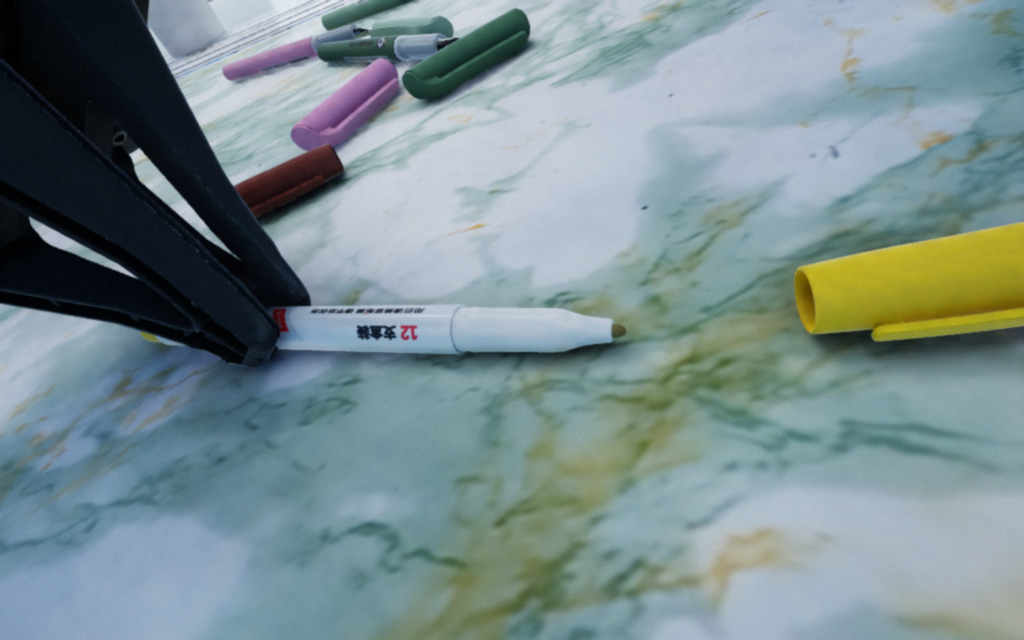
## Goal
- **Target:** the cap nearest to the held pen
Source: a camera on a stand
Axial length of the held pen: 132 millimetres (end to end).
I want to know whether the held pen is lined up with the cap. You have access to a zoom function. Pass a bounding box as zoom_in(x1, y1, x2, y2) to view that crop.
zoom_in(360, 80, 860, 580)
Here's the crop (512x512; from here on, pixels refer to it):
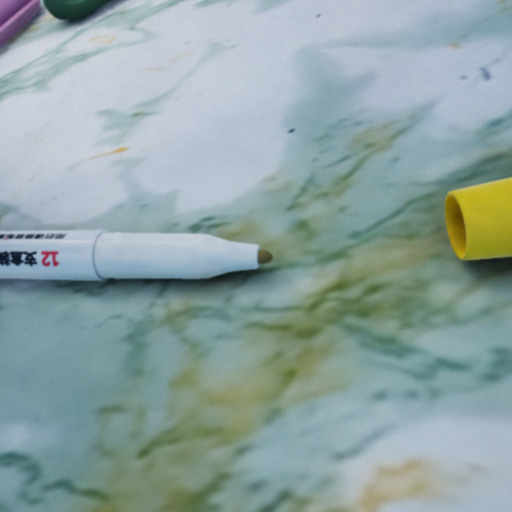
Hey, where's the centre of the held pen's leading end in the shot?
(272, 256)
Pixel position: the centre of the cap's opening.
(455, 226)
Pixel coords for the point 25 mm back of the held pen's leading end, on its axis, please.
(140, 255)
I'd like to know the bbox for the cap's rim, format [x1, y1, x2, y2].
[445, 195, 466, 256]
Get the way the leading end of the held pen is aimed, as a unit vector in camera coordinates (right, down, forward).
[0.91, 0.00, -0.41]
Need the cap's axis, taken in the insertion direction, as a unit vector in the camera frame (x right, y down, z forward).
[0.95, -0.16, -0.27]
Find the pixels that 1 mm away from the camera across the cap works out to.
1.9
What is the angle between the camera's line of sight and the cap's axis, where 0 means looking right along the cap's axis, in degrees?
76
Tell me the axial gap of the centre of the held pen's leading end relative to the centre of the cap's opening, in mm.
27.4
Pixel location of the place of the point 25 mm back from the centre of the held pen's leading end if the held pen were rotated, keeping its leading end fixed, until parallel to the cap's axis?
(135, 278)
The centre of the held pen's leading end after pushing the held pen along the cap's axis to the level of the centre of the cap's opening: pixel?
(450, 229)
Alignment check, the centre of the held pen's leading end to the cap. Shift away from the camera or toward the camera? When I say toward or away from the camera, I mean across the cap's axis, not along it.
toward
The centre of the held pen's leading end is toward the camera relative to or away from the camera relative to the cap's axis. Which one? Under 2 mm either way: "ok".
away
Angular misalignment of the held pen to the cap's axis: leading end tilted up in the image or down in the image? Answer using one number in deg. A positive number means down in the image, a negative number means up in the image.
9
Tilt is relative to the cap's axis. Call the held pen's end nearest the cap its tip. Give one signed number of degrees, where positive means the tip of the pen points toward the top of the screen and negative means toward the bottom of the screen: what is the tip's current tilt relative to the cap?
-9
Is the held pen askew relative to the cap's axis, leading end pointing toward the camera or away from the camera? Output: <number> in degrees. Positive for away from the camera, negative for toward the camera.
-8
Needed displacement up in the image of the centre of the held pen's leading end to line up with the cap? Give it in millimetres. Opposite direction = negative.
0.3
